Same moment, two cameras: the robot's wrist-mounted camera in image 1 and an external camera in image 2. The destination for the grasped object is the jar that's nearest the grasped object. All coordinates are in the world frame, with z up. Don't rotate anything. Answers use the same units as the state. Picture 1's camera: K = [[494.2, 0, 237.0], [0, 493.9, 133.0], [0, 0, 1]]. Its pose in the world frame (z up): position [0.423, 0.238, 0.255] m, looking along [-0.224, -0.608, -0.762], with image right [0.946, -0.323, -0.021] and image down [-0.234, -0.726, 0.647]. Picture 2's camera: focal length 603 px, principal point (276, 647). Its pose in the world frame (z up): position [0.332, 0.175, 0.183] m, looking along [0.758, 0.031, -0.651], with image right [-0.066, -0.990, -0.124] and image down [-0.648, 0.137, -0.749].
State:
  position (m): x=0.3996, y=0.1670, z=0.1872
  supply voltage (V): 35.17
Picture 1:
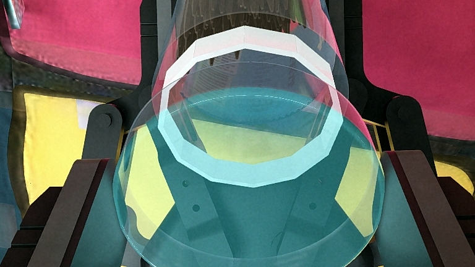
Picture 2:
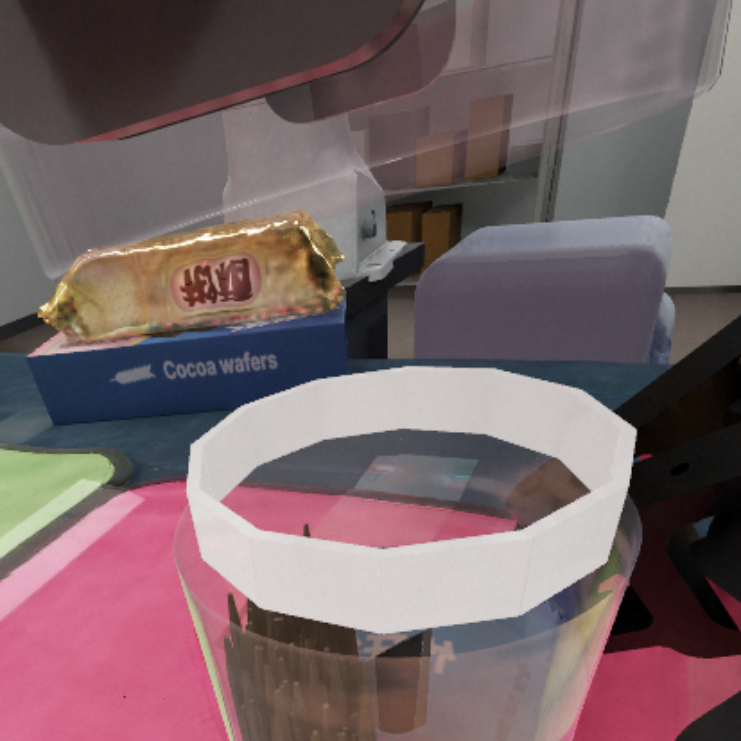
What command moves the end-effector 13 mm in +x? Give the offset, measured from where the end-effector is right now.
x=0.0130, y=0.0000, z=0.0000
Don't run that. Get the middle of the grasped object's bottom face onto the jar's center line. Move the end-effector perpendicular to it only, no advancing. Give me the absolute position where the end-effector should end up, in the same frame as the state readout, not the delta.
x=0.3984, y=0.1625, z=0.1872
